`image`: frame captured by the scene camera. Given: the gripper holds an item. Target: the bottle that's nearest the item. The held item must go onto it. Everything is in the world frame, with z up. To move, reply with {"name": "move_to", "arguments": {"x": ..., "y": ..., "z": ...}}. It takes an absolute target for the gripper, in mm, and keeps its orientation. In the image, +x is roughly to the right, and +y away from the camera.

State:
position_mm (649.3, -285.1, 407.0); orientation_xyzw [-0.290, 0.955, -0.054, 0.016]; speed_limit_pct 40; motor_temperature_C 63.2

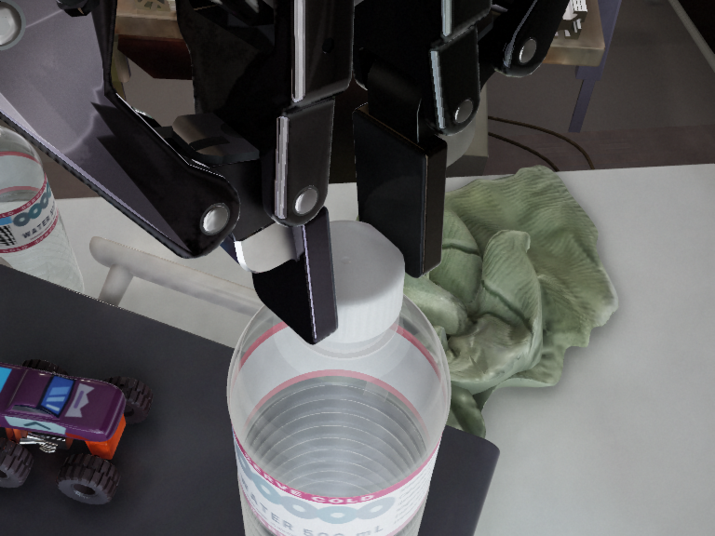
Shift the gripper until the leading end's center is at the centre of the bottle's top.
{"name": "move_to", "arguments": {"x": 650.3, "y": -278.0, "z": 392.1}}
